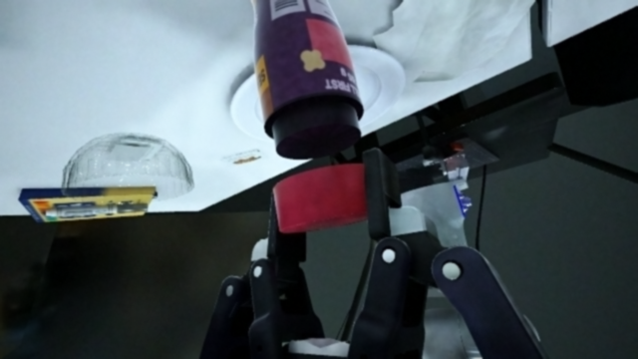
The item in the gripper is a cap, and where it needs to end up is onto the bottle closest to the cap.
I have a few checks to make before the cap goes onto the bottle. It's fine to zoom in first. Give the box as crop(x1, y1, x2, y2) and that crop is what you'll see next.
crop(240, 80, 390, 230)
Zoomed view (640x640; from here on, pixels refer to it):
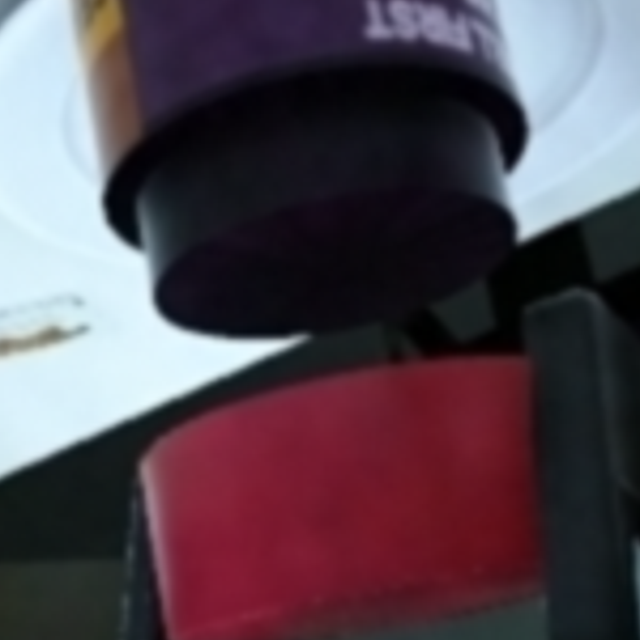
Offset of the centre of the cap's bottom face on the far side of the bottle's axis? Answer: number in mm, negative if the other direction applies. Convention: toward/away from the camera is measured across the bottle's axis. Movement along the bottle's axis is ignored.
0.3
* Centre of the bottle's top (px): (336, 274)
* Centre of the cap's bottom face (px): (366, 431)
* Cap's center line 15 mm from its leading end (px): (391, 564)
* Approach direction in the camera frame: [-0.19, -0.95, 0.24]
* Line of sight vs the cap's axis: 77°
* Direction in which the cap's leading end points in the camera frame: [-0.18, -0.95, 0.24]
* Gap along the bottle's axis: 18.7 mm
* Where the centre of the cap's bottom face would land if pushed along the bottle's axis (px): (333, 275)
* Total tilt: 1°
